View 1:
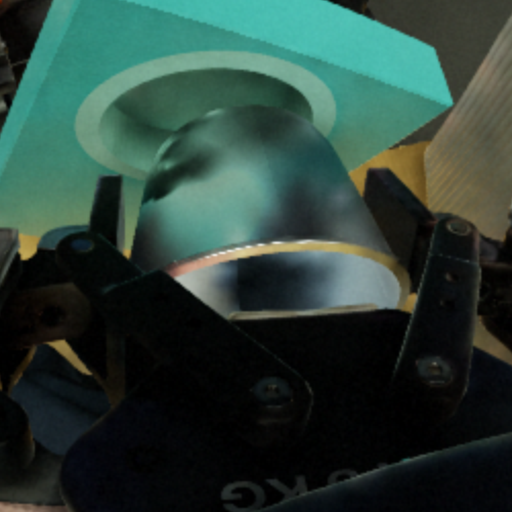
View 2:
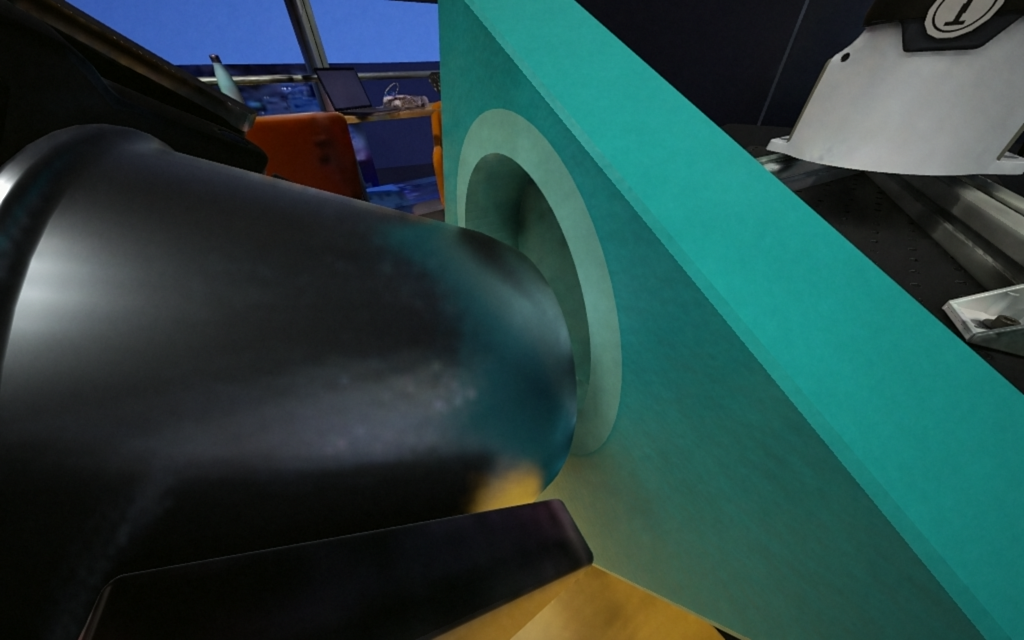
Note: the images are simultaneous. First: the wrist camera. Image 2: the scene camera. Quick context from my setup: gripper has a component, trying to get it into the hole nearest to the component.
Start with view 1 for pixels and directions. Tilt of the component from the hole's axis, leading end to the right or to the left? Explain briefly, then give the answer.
Leading end at (240, 167)
50 mm back along its center line: (260, 306)
If it were straight, that would be at (250, 321)
The difference has a component of 8.7 px to the right
At about 3.56 px/mm, that's 8.7 / 3.56 = 2.4 mm
Its rear end leans asin(2.4 / 50) = 3° that way, so its leading end points to the left
So: left
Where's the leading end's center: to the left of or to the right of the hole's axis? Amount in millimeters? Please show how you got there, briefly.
Leading end at (240, 167), hole at (206, 132)
Gap along the axis ≈ 7.4 mm
Pushed straight in, it lands at (238, 147)
Its miss has a component of 30.2 px to the right
Scale that way ≈ 3.1 px/mm
Offset = 30.2 / 3.1 = 9.7 mm
So: 9.7 mm right
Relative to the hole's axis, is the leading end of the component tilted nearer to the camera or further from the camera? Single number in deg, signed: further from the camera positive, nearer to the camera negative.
15
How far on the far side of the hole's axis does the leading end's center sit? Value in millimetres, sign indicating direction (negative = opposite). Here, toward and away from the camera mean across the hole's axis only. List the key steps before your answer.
View 1: leading end at (240, 167), hole at (206, 132)
View 2: leading end at (503, 362), hole at (509, 297)
Let g be the gap along the axis, d the offset away from view 1's camera, and s the offset to the right in view 1
s ≈ 9.7 mm
In view 1 it looks 12.1 mm out along the axis: 0.87 g + 0.49 d - 0.02 s = 12.1
In view 2 it looks 15.0 mm across the axis (down is positive): 0.88 d + 0.48 s = 15.0
Solving: g = 7.5 mm, d = 11.8 mm
So: 11.8
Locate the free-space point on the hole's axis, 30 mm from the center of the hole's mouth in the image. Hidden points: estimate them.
(212, 222)
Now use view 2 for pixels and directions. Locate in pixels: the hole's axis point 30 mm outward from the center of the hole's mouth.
(391, 332)
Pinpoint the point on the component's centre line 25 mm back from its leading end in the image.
(397, 379)
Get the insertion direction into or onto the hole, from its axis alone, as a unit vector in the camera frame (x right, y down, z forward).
[0.90, -0.29, 0.33]
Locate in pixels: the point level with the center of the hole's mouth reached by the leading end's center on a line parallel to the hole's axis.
(530, 353)
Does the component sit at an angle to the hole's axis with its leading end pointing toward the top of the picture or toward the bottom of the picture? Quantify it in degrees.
11° down
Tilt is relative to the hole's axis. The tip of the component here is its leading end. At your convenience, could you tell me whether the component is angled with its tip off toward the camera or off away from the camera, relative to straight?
Away
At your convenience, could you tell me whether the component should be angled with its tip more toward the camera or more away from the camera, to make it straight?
Toward
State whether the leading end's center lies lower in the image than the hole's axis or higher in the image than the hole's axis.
lower
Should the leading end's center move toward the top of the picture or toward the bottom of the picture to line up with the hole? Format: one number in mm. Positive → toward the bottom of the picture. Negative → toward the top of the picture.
-15.2
